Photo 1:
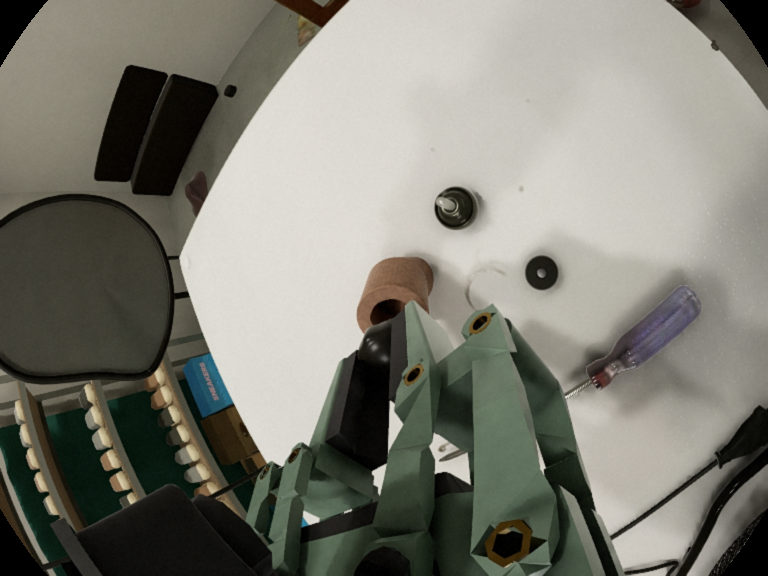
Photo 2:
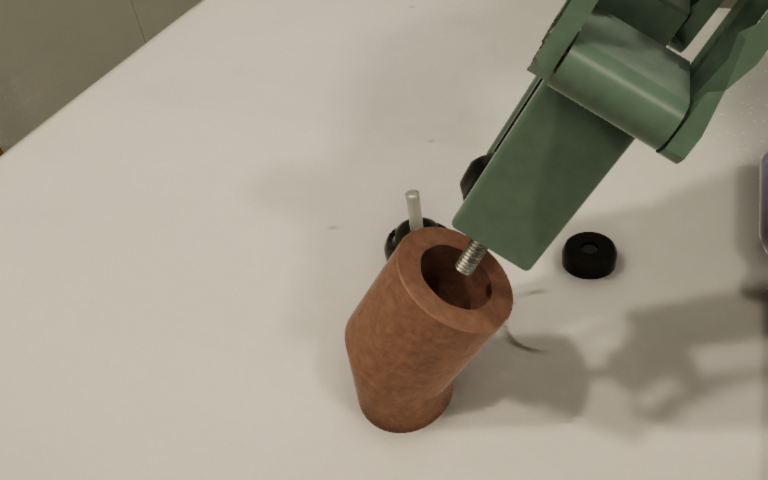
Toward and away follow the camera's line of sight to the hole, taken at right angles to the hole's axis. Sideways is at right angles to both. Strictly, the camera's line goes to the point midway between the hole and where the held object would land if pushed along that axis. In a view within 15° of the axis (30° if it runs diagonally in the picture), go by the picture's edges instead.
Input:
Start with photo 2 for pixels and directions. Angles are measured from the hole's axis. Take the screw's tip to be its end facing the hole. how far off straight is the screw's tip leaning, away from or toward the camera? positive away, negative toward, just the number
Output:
-6°
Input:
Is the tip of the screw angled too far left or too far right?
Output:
Too far right
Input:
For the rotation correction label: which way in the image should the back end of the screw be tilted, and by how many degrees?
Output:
Right, 5°
